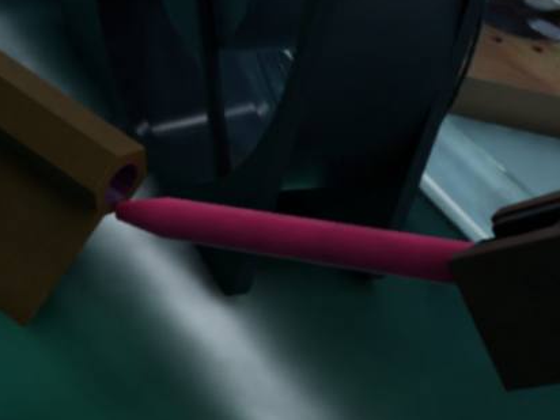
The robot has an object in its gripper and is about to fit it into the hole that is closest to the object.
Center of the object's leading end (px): (120, 210)
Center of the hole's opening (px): (121, 183)
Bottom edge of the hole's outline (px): (108, 202)
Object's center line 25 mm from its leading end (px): (220, 226)
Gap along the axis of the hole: 2 mm
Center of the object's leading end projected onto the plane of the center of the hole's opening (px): (114, 206)

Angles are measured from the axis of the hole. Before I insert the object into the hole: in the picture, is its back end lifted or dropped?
Lifted

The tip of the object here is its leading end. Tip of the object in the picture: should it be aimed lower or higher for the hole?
higher

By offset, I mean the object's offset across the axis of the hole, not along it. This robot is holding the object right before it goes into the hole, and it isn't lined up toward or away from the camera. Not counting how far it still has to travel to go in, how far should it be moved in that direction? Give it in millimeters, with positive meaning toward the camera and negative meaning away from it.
+3 mm

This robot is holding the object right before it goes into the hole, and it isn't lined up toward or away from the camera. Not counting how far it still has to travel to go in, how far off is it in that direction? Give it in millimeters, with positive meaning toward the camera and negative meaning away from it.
-3 mm

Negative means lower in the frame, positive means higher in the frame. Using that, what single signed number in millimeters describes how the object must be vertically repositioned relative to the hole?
+5 mm

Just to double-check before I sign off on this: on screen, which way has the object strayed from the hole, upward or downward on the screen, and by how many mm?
Downward, 5 mm

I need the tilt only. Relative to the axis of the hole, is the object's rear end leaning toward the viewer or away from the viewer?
Toward

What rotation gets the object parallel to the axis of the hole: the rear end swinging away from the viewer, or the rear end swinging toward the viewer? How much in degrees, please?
12° away
